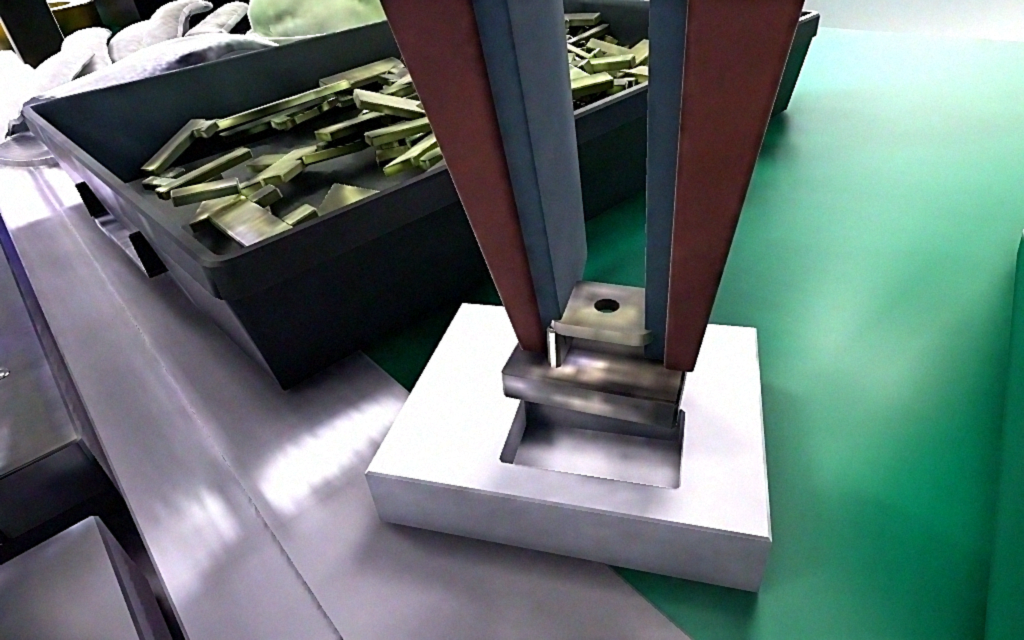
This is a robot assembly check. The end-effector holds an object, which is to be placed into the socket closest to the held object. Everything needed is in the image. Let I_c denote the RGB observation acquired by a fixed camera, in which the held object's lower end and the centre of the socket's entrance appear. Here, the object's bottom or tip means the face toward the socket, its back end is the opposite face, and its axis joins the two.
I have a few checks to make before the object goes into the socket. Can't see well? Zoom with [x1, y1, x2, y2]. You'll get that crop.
[430, 150, 810, 530]
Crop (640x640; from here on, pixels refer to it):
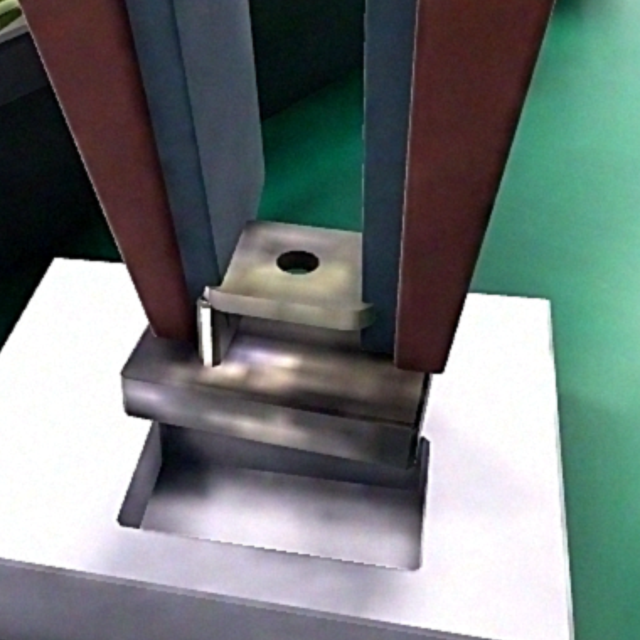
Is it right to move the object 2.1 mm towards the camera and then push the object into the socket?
Not yet. Twist the object 5° counterclockwise, as seen from its back end. Then make that move, and slide it straight in.
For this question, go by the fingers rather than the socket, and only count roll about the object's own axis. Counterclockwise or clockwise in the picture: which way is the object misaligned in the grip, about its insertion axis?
clockwise
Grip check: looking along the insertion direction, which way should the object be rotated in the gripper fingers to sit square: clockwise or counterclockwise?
Counterclockwise
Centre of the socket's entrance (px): [276, 480]
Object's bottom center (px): [281, 387]
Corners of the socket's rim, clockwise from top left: [158, 404], [430, 437], [421, 572], [114, 525]
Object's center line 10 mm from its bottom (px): [282, 302]
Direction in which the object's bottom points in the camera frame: [0.07, 0.82, 0.57]
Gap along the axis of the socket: 10.4 mm
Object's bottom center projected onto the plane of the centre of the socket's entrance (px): [281, 464]
